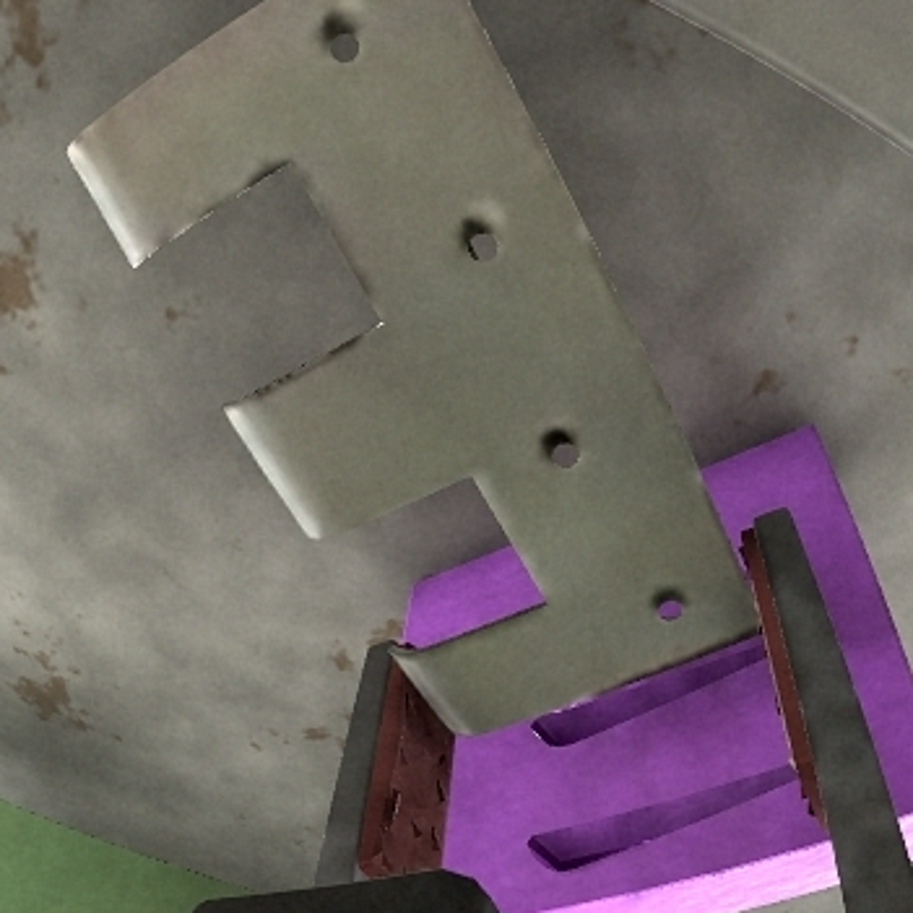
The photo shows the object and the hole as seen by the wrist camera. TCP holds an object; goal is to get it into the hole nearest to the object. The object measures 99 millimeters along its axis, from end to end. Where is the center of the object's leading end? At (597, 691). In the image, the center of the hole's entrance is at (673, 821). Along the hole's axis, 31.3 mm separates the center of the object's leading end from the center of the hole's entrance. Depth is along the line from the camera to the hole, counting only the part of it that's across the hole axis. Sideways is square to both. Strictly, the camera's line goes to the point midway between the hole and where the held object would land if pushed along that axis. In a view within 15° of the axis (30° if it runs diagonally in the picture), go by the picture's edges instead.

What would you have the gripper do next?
Swing the object's tail end 6° to the left and 7° toward the viewer, pivoting on its leading end. Shift the object 3.7 mm to the left and 4.6 mm toward the viewer. Then guide it straight in.
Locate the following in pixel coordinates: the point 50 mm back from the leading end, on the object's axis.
(423, 397)
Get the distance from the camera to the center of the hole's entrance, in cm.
14.4 cm
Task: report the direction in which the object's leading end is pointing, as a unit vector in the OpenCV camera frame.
[0.44, 0.80, 0.41]
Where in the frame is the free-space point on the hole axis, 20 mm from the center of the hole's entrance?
(624, 764)
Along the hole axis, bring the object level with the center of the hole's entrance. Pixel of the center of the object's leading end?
(677, 791)
